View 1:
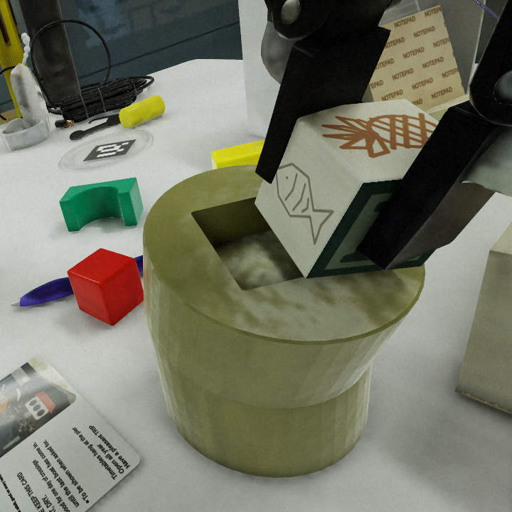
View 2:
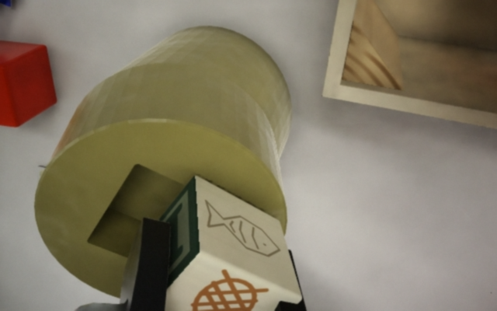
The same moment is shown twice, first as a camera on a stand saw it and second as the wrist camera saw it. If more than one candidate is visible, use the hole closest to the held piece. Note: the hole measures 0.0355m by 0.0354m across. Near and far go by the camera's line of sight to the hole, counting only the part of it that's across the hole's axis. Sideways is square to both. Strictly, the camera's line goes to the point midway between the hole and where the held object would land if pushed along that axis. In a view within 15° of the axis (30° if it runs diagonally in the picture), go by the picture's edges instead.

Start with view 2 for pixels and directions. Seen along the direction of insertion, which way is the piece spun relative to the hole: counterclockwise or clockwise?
It's spun clockwise.

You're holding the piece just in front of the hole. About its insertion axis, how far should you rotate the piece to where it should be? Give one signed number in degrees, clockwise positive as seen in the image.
-5°

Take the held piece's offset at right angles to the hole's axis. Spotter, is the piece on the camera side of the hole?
Yes

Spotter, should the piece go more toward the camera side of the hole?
No

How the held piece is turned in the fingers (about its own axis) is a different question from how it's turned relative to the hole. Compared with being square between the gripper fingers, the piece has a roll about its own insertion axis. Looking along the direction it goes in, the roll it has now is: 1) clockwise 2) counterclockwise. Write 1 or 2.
1

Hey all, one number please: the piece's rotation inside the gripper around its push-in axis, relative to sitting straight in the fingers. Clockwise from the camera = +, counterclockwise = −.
15°

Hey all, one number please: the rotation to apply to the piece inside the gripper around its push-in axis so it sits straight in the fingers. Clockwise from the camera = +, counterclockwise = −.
-15°

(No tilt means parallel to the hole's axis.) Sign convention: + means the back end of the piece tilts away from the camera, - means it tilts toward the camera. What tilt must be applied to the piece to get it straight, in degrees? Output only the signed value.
+4

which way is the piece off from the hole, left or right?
right

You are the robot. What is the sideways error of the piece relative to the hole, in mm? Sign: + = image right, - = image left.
+13.4 mm

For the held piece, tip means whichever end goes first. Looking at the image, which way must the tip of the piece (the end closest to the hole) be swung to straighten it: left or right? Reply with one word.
right

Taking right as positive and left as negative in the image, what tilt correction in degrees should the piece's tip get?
4°

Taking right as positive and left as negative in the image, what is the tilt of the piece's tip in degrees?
-4°
